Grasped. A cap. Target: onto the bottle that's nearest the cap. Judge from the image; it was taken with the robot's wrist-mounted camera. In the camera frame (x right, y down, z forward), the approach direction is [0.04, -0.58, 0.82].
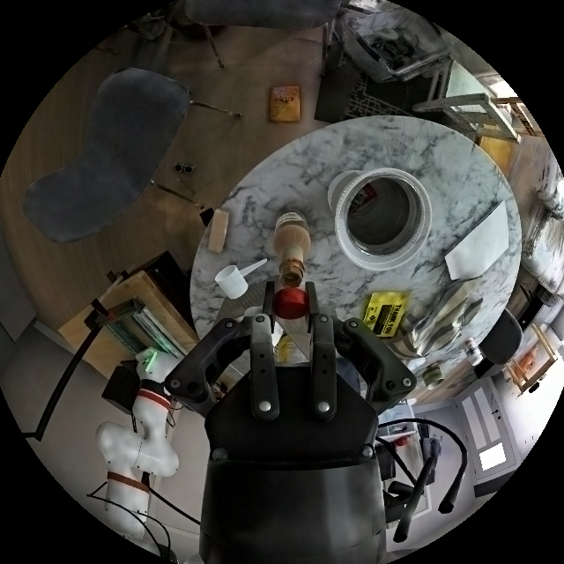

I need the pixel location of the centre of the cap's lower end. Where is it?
[290, 297]

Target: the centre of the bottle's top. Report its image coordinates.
[290, 280]

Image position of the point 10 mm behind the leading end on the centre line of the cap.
[290, 308]

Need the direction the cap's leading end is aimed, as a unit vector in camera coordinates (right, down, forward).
[0.04, -0.75, 0.66]

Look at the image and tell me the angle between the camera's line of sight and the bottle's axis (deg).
35°

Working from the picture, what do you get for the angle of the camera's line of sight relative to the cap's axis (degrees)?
53°

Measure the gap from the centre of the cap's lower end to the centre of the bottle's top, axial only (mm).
36.4 mm

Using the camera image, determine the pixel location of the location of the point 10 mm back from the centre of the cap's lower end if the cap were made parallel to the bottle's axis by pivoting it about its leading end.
[290, 306]

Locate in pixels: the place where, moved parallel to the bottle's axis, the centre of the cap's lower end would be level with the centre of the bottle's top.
[290, 272]

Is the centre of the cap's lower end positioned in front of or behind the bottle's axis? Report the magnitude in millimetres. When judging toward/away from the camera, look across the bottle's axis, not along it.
In front, 9.4 mm

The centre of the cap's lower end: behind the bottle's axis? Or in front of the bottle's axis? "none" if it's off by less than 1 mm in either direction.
In front

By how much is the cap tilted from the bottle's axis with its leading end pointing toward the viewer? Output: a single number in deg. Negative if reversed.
+13

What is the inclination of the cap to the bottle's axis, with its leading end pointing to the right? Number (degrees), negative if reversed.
0
